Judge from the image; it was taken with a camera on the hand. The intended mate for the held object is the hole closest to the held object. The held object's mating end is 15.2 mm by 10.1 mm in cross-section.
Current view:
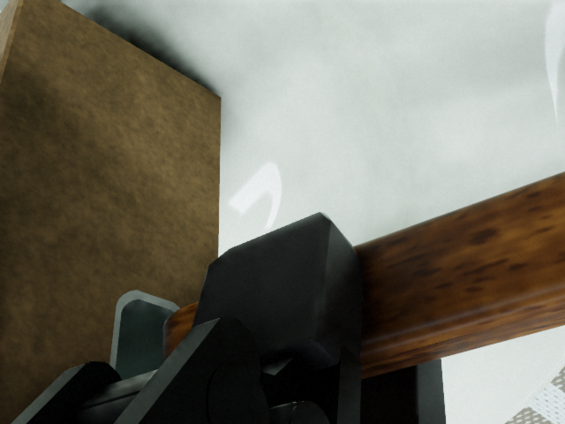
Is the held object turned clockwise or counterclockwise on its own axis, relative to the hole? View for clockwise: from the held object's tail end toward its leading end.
counterclockwise

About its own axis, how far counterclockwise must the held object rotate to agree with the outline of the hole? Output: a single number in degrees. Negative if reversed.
-4

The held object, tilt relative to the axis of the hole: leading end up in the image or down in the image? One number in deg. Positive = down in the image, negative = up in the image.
-7

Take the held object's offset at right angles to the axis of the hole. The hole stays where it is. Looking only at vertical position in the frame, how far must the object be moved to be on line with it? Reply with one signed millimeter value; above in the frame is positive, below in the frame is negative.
+3.2 mm

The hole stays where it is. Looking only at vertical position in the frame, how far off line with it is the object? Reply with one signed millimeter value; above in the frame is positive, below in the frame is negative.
-3.2 mm

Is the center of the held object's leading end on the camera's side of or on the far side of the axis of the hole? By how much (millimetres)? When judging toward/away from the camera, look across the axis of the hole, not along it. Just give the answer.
far side, 1.9 mm

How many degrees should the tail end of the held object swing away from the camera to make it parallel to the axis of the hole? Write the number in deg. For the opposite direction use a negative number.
-8

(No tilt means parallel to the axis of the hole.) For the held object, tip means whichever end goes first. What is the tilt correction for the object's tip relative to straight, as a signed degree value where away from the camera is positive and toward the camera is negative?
+8°

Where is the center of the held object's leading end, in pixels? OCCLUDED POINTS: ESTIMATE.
[175, 368]

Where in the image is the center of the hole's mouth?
[151, 355]

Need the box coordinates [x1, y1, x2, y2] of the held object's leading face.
[153, 319, 195, 419]

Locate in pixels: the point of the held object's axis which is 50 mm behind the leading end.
[514, 265]

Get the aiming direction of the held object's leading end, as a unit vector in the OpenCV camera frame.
[-0.81, 0.34, 0.49]

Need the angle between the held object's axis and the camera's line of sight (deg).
48°

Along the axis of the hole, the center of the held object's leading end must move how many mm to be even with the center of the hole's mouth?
1.3 mm

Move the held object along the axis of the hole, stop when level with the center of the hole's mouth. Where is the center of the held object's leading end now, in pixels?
[170, 371]
